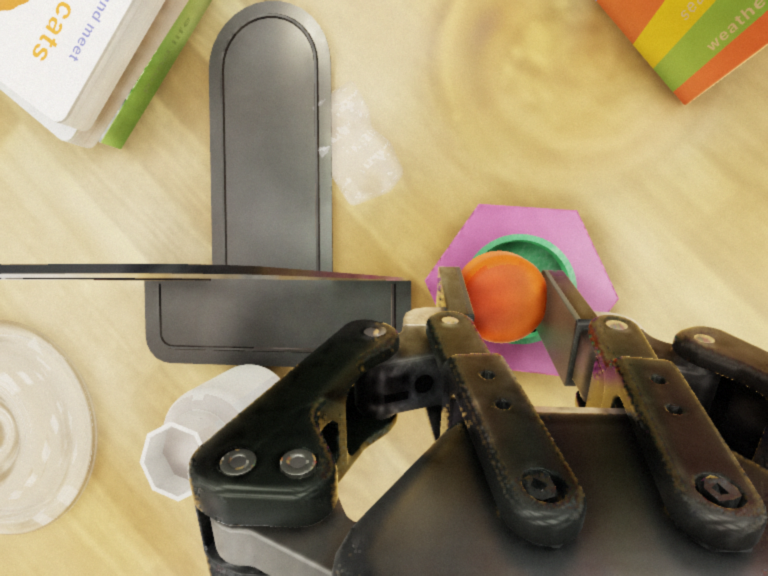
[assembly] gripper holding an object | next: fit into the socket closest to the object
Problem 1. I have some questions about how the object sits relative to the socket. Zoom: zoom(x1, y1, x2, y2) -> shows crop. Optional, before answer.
zoom(330, 180, 610, 460)
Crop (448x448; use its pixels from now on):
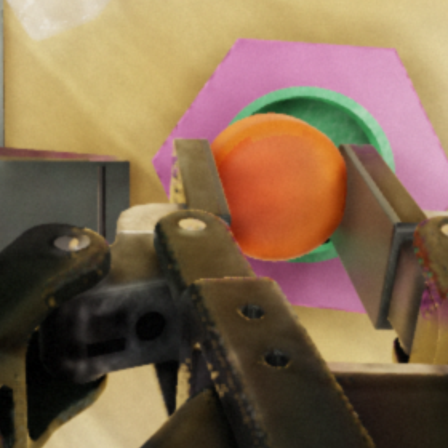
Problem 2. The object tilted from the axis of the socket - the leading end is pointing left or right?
Left
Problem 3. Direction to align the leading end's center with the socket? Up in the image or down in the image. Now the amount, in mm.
Up, 0.9 mm
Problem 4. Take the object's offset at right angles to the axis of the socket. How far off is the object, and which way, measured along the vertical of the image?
0.9 mm toward the bottom
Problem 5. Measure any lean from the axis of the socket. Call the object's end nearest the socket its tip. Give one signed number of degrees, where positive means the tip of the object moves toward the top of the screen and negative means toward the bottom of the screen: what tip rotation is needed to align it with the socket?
-10
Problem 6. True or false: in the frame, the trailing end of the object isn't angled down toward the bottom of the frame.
False
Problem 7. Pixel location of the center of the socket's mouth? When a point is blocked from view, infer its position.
(302, 175)
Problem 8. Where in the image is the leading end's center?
(266, 180)
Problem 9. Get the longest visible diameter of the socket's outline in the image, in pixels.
163 px
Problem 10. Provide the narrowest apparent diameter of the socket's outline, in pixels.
157 px
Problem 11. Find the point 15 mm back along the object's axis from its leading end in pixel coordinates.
(283, 197)
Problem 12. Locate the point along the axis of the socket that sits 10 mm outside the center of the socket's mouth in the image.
(306, 177)
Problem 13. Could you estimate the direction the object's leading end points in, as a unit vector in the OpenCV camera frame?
[0.00, -0.22, 0.98]
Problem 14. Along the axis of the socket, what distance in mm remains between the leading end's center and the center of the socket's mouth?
Can't tell exactly when looking along the axis: about 0 to 11 mm. A side view would settle it.
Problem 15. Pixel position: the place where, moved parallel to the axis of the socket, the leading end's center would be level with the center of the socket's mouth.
(264, 179)
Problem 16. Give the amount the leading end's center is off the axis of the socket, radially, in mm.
8.3 mm
